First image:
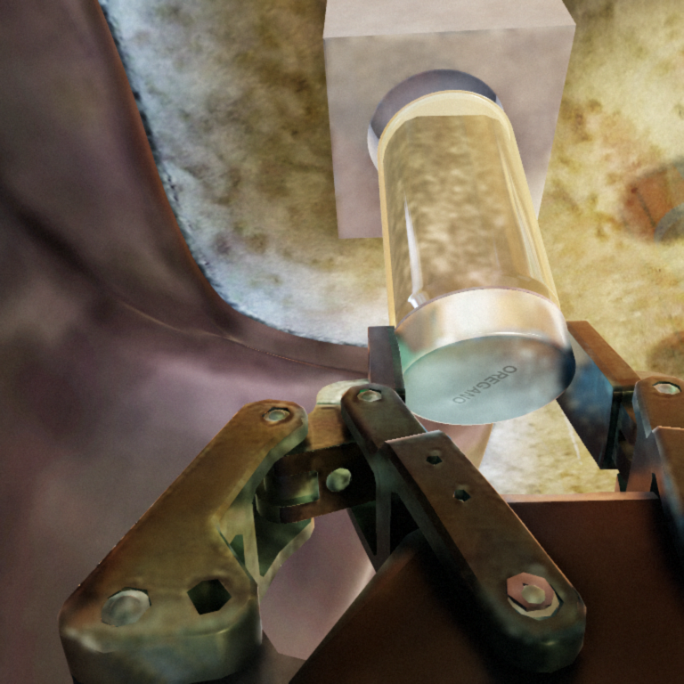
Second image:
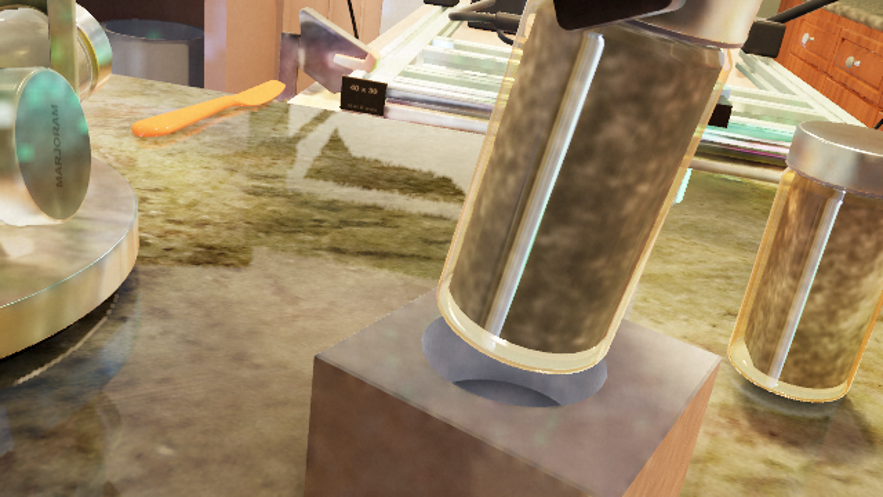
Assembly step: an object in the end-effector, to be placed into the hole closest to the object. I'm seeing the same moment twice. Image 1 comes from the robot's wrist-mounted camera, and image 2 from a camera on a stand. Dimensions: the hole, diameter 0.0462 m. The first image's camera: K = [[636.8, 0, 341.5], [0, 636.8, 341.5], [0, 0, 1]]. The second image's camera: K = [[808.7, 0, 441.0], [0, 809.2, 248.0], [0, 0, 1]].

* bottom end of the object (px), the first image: [443, 145]
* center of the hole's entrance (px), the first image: [436, 137]
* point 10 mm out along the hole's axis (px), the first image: [438, 152]
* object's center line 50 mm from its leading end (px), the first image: [462, 259]
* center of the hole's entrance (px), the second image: [514, 352]
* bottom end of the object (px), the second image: [519, 323]
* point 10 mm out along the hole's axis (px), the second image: [520, 316]
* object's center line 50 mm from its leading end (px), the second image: [589, 137]
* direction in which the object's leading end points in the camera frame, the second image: [-0.26, 0.86, 0.44]
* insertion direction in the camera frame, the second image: [-0.13, 0.91, 0.40]
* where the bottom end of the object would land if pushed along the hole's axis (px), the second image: [514, 348]
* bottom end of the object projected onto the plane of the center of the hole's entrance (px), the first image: [441, 134]
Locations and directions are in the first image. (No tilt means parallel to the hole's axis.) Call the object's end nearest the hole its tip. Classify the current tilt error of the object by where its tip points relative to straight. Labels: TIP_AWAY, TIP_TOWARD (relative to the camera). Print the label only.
TIP_TOWARD
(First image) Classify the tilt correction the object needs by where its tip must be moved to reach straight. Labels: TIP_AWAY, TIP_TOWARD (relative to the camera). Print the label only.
TIP_AWAY
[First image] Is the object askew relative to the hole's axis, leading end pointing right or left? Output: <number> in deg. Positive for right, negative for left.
0
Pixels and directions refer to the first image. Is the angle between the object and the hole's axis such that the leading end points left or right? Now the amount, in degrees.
0 deg
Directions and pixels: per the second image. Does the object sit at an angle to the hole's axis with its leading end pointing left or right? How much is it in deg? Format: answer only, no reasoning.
left, 9 deg
